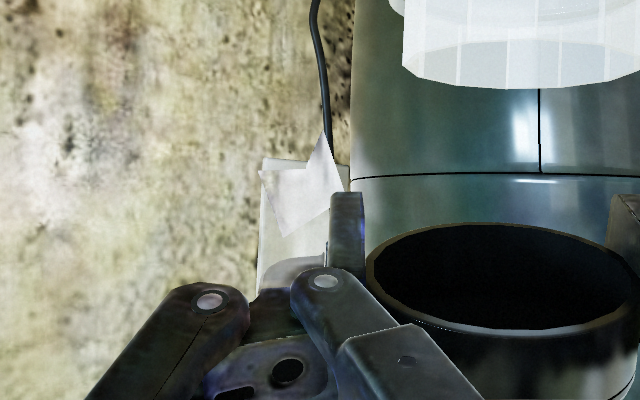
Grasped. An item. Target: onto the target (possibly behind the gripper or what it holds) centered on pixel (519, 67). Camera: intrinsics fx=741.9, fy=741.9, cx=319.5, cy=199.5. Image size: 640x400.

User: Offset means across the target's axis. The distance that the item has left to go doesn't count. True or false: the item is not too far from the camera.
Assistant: True

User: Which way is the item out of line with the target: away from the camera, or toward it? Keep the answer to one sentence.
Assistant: It is out of line toward the camera.

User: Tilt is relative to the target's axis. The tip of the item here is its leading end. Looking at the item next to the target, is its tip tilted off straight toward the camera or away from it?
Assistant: Its tip is tilted off toward the camera.

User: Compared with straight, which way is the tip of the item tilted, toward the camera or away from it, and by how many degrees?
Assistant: Toward the camera, 21°

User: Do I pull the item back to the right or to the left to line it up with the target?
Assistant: right

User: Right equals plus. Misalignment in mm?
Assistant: -2.6 mm
